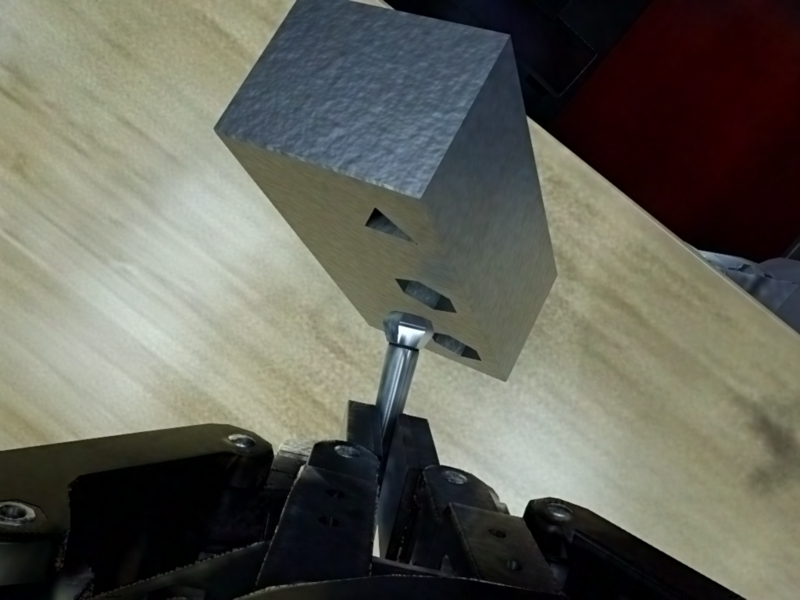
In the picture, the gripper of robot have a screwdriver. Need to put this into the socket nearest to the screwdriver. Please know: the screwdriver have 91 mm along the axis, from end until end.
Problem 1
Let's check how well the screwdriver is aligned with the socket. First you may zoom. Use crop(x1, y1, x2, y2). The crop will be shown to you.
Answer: crop(240, 240, 530, 530)
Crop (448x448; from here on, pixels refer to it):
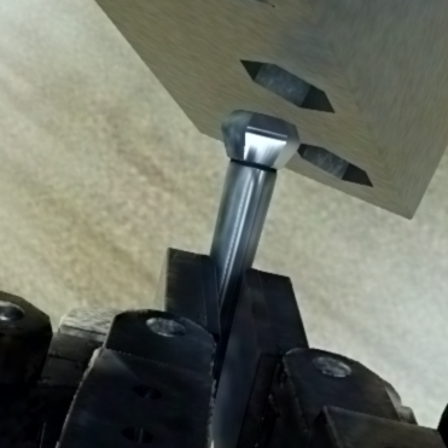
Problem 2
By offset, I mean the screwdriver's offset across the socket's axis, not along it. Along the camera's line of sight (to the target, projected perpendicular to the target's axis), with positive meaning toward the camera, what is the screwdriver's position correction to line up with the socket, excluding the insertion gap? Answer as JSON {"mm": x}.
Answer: {"mm": -5}
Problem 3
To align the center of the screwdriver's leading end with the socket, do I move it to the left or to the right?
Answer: right
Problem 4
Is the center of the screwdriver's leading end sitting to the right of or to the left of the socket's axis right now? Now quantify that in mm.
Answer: left, 1 mm
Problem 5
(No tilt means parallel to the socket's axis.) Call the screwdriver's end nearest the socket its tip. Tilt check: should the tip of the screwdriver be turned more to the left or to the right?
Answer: right
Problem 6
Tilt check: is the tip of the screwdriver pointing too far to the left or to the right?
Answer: left
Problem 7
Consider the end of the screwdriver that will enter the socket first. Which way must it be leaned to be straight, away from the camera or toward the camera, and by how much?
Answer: Away from the camera, 10.5°
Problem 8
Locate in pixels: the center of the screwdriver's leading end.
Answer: (265, 115)
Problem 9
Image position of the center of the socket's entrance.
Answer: (287, 86)
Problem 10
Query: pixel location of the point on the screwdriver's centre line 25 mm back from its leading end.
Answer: (226, 279)
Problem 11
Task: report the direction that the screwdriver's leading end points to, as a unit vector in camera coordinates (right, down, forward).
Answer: [0.23, -0.97, 0.08]
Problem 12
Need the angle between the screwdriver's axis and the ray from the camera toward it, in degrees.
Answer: 86.4°
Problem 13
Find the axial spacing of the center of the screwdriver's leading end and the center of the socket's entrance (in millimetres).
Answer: 7 mm
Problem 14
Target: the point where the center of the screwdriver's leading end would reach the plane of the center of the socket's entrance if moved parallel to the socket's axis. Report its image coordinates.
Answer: (286, 76)
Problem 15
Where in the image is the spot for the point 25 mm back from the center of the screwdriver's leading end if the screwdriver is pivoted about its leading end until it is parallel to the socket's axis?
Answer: (187, 263)
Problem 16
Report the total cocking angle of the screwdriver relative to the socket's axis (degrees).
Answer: 17.6°
